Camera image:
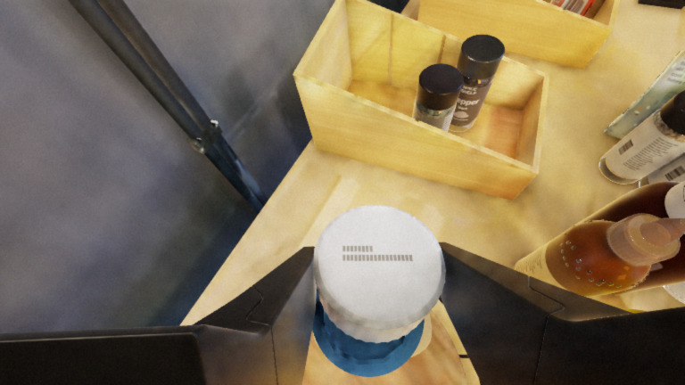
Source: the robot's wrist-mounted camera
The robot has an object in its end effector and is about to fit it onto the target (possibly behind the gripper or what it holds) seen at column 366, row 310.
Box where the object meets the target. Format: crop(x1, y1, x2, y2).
crop(220, 95, 510, 385)
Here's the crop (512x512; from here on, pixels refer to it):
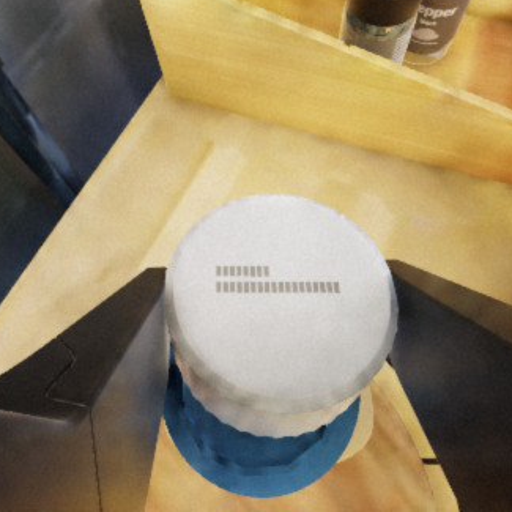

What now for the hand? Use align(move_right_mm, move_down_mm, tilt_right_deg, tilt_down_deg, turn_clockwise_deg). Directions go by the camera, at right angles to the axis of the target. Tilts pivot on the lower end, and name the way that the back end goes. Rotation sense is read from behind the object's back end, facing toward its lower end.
align(-3.1, 9.3, -6, 10, 0)

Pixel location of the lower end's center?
(270, 330)

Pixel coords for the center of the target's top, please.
(257, 381)

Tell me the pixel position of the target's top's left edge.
(174, 381)

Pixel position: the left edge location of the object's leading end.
(172, 329)

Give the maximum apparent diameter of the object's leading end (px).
202 px

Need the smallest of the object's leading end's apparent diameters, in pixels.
189 px

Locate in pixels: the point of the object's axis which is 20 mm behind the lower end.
(279, 290)

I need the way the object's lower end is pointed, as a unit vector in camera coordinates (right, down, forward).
[0.00, 0.60, 0.80]

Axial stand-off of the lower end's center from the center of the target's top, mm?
Unclear when looking along the axis: about 0 to 8 mm. A look from the side would settle it.

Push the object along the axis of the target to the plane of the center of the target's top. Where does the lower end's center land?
(270, 334)
